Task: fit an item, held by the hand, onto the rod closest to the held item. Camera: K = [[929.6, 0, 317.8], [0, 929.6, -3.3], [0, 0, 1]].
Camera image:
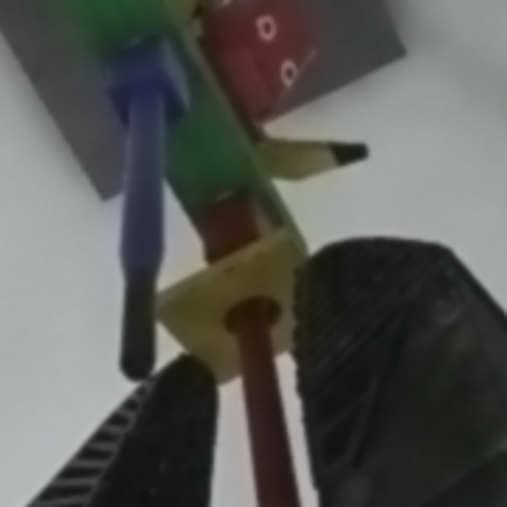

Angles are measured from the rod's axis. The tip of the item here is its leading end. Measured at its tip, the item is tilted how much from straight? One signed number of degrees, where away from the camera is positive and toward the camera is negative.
-16°

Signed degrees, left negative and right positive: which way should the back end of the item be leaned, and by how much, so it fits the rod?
-5°
